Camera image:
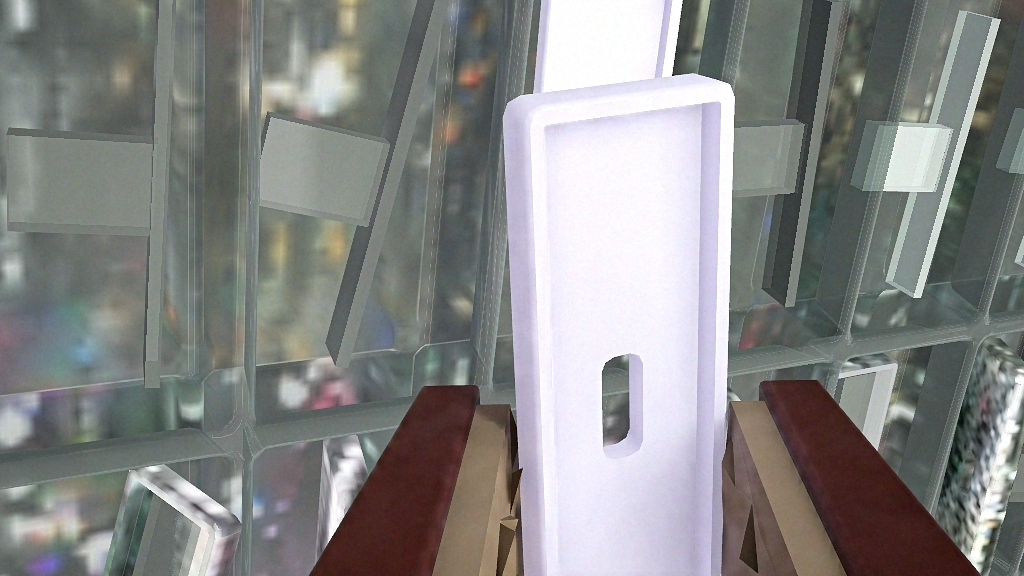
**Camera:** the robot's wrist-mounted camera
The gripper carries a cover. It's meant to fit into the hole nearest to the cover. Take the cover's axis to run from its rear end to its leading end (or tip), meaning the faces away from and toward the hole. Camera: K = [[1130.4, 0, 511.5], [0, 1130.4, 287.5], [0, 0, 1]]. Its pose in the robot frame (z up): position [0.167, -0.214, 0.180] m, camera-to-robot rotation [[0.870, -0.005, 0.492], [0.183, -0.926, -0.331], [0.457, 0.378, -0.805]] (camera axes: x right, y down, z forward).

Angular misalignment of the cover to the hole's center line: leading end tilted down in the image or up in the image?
Down
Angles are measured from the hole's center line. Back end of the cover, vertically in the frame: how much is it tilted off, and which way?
5°, up
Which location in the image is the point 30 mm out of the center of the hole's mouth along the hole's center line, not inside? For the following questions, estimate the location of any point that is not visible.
(561, 345)
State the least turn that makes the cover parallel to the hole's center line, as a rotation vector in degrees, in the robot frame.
[4, 5, 0]
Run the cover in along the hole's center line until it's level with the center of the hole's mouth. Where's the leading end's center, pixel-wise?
(378, 196)
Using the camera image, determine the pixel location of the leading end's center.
(609, 395)
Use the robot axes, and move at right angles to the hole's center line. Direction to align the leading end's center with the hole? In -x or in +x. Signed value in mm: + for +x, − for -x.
+0.5
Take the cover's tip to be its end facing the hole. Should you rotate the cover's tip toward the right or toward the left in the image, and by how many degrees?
Toward the left, 4°
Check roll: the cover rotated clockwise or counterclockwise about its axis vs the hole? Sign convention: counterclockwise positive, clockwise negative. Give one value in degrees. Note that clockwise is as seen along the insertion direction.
+7
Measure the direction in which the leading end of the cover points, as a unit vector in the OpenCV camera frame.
[-0.39, -0.31, 0.87]
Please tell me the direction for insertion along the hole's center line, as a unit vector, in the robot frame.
[0.00, 0.00, -1.00]
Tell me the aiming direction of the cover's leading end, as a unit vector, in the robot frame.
[0.09, -0.07, -0.99]
